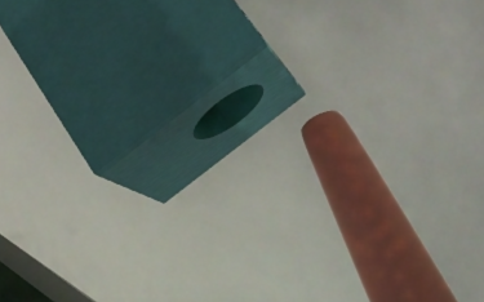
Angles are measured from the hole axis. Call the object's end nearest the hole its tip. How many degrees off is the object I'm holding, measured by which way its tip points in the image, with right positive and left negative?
10°
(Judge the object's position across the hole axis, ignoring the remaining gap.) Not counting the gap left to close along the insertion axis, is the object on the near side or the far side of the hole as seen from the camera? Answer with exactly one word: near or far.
far
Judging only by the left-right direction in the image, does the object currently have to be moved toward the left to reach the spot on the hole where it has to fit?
Yes
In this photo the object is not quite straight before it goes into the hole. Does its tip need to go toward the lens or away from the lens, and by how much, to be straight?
Toward the lens, 9°
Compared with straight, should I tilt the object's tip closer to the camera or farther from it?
Closer to the camera.
